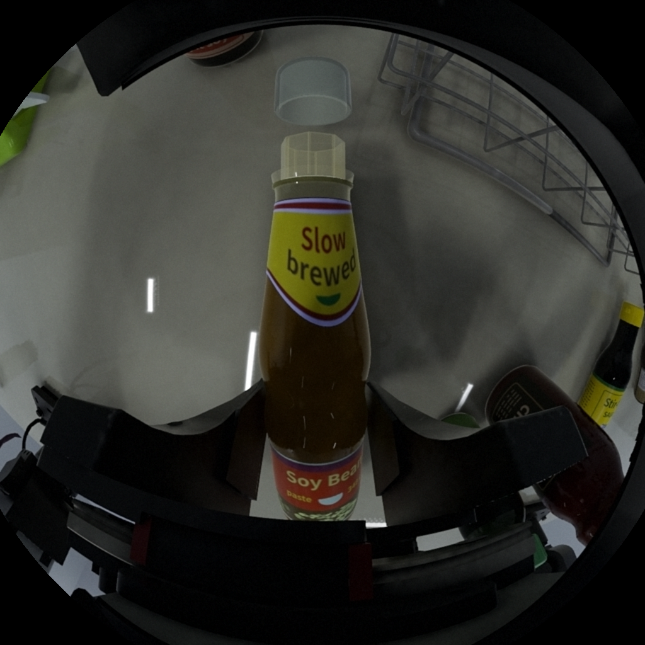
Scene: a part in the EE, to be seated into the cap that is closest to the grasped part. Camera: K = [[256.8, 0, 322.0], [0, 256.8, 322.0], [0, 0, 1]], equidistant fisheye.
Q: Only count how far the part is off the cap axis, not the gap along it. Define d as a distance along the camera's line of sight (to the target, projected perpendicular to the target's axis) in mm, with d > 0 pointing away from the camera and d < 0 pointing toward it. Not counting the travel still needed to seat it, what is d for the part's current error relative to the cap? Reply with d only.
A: 2.9
